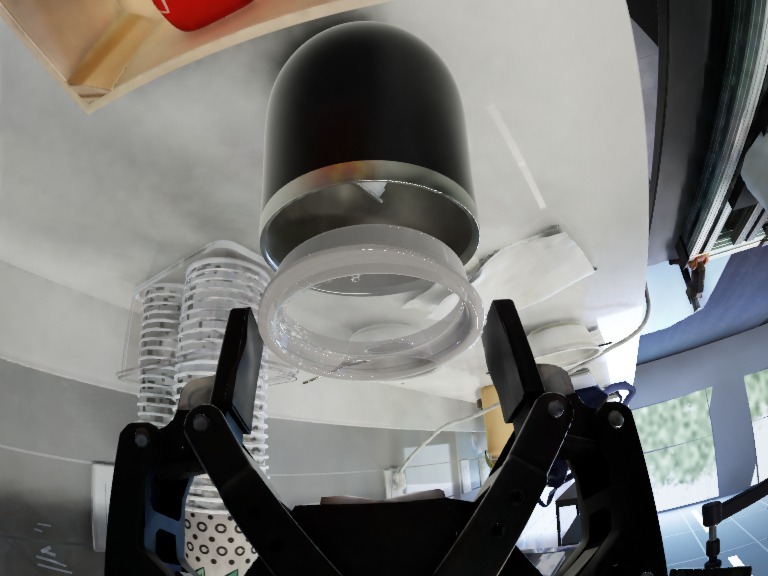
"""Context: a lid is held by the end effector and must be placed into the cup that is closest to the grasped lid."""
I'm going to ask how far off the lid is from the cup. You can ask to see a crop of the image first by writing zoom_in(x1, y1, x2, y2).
zoom_in(180, 40, 530, 390)
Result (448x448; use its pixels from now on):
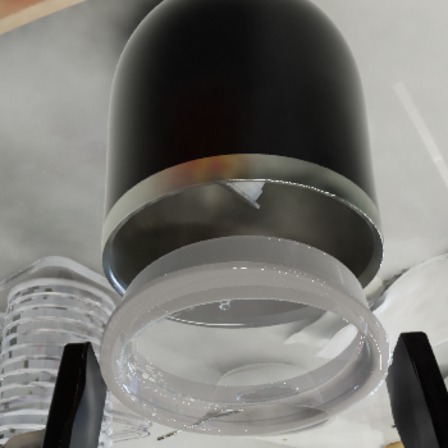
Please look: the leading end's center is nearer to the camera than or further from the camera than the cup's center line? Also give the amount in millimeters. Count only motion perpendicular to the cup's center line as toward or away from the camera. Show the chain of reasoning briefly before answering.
Leading end at (245, 325), cup at (243, 271)
Gap along the axis ≈ 11.3 mm
Pushed straight in, it lands at (243, 291)
Its miss has a component of 19.9 px further from the camera
Scale that way ≈ 1.69 px/mm
Offset = 19.9 / 1.69 = 11.8 mm
So: 11.8 mm further
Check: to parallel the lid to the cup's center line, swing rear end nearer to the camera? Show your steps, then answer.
Leading end at (245, 325)
20 mm back along its center line: (248, 386)
If it were straight, that would be at (248, 392)
The difference has a component of 4.6 px nearer to the camera
At about 1.07 px/mm, that's 4.6 / 1.07 = 4.3 mm
Its rear end leans asin(4.3 / 20) = 12° that way, so its leading end points further from the camera
So: No
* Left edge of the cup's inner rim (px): (110, 277)
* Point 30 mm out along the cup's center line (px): (247, 374)
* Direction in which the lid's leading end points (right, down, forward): [-0.06, -0.79, 0.61]
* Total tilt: 12 degrees
